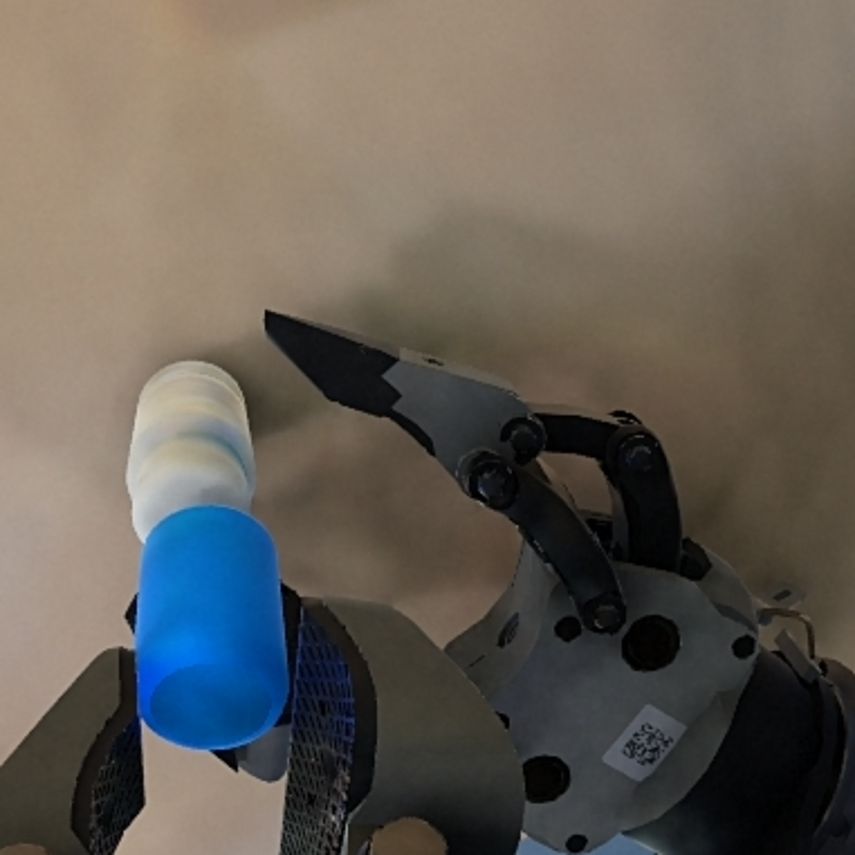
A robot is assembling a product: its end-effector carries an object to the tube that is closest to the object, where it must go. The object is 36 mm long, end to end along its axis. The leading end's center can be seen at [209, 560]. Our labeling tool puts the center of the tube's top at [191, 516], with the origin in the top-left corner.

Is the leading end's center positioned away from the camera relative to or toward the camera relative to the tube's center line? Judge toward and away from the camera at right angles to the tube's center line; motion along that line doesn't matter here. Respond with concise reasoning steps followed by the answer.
Leading end at [209, 560], tube at [191, 516]
Gap along the axis ≈ 5.0 mm
Pushed straight on, it lands at [208, 547]
Its miss has a component of 31.4 px away from the camera
Scale that way ≈ 4.83 px/mm
Offset = 31.4 / 4.83 = 6.5 mm
Final answer: Away
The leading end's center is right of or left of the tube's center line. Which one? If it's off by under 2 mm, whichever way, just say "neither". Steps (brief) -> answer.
Leading end at [209, 560], tube at [191, 516]
Gap along the axis ≈ 5.0 mm
Pushed straight on, it lands at [208, 547]
Its miss has a component of 16.4 px right
Scale that way ≈ 5.44 px/mm
Offset = 16.4 / 5.44 = 3.0 mm
Final answer: Right
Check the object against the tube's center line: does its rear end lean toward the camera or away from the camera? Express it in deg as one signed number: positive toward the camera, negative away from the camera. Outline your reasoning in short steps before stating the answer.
Leading end at [209, 560]
30 mm back along its center line: [210, 678]
If it were straight, that would be at [212, 656]
The difference has a component of 23.0 px away from the camera
At about 5.28 px/mm, that's 23.0 / 5.28 = 4.4 mm
Its rear end leans asin(4.4 / 30) = 8° that way, so its leading end points toward the camera
Final answer: -8
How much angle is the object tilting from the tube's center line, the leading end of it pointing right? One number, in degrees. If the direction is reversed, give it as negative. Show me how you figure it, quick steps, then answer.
Leading end at [209, 560]
30 mm back along its center line: [210, 678]
If it were straight, that would be at [212, 656]
The difference has a component of 2.2 px left
At about 6.53 px/mm, that's 2.2 / 6.53 = 0.3 mm
Its rear end leans asin(0.3 / 30) = 1° that way, so its leading end points right
Final answer: 1
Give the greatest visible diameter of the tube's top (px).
120 px
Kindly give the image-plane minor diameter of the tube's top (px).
107 px
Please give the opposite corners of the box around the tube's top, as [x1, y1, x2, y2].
[131, 461, 251, 568]
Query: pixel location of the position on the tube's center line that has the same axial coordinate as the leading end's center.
[191, 528]
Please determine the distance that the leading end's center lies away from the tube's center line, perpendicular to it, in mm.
7.2 mm
